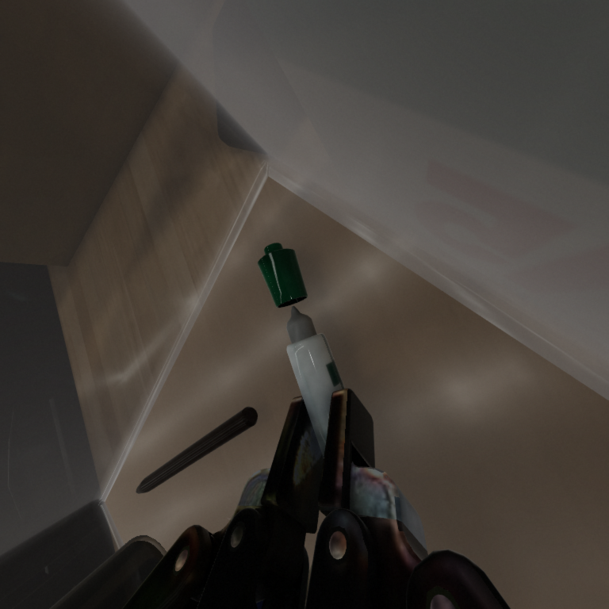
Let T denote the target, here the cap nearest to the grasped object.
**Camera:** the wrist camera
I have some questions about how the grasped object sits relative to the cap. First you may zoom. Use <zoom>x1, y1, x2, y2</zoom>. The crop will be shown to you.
<zoom>210, 280, 350, 420</zoom>
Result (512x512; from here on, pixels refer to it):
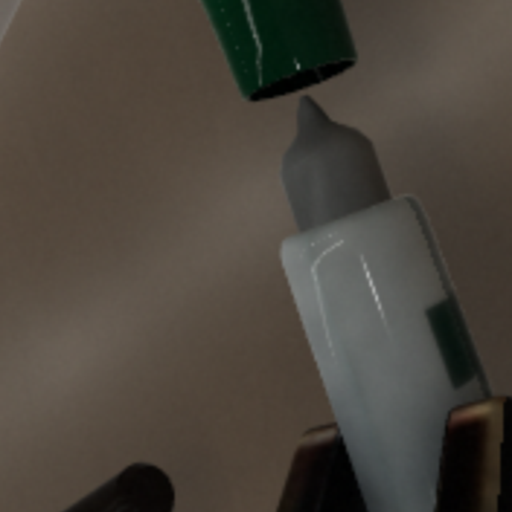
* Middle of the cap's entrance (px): (301, 80)
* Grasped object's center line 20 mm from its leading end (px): (361, 256)
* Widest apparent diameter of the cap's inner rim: 111 px
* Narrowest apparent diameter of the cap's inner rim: 17 px
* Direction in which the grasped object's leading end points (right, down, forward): [-0.34, -0.93, 0.14]
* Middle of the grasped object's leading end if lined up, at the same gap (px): (307, 97)
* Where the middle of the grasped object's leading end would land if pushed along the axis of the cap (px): (297, 79)
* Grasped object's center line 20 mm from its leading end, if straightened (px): (361, 256)
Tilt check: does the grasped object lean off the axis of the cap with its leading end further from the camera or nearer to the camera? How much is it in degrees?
1° further
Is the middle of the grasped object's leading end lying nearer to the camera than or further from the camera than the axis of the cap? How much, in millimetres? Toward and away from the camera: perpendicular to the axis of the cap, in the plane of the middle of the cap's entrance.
Can't tell exactly from this view: somewhere between 8.0 mm nearer and 2.0 mm further. I'd look again from closer, or from another side.
